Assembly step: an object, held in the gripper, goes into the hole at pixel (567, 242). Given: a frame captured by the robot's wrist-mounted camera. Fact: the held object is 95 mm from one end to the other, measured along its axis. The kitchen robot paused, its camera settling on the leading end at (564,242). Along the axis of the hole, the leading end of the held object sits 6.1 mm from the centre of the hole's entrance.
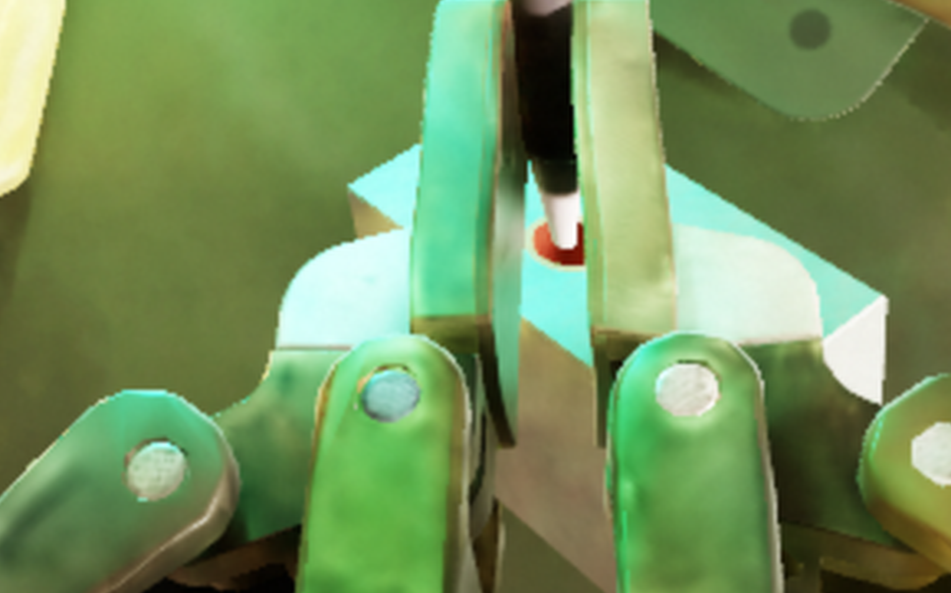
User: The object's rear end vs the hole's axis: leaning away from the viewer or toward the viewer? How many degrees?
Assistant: Away, 1°
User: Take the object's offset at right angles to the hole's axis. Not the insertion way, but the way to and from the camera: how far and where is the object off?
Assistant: 6.9 mm too close to the camera
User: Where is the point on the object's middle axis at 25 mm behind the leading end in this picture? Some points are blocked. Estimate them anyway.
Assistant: (544,48)
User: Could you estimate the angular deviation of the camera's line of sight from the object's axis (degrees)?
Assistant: 49°
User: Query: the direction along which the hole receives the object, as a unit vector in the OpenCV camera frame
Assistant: [0.14, 0.76, 0.63]
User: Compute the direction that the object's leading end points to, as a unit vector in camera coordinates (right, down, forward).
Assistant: [0.13, 0.77, 0.62]
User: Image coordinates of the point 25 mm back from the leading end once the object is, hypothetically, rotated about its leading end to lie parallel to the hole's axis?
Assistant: (541,50)
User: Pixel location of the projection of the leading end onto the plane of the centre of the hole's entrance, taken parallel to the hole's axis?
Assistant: (569,284)
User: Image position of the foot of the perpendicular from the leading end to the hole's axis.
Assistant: (562,200)
